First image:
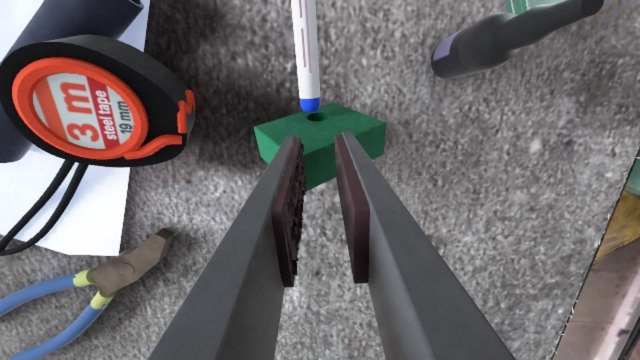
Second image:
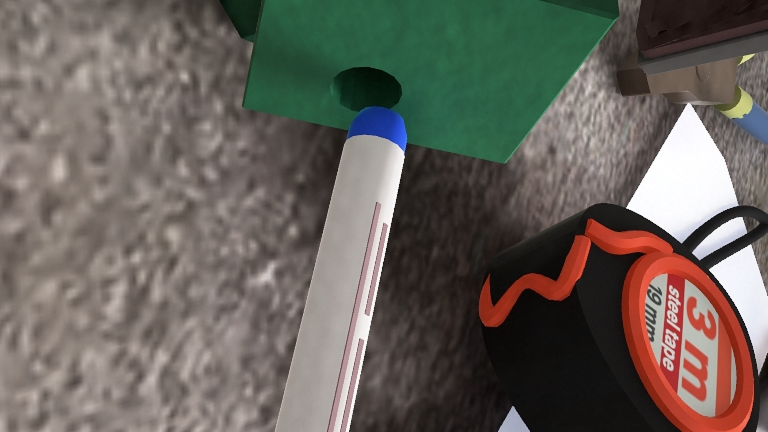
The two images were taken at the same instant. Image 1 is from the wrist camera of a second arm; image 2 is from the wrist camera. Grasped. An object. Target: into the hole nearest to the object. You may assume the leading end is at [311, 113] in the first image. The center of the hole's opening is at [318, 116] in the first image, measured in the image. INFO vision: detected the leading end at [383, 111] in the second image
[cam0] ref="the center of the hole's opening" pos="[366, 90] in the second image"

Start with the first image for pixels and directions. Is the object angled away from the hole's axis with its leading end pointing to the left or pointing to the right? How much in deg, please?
left, 1°
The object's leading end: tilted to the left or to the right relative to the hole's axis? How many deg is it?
left, 1°
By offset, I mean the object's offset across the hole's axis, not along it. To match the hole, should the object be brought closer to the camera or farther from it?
Farther
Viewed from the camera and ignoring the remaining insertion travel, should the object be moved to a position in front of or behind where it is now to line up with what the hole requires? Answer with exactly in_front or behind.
behind
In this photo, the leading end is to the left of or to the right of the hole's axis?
left
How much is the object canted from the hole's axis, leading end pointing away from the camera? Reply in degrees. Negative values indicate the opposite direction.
-9
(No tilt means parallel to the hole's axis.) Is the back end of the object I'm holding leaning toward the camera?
No.
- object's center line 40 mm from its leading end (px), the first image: [305, 30]
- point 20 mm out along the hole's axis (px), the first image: [315, 80]
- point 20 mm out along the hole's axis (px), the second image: [358, 180]
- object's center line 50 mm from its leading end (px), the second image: [325, 369]
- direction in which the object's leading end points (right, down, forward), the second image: [0.19, -0.90, 0.40]
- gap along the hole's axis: 2.9 mm
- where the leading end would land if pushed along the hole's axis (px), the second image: [384, 99]
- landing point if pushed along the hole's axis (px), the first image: [311, 117]
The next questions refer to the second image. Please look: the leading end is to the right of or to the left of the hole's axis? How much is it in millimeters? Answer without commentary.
right, 3.5 mm
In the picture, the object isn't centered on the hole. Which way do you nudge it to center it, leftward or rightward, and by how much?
Leftward, 3.5 mm
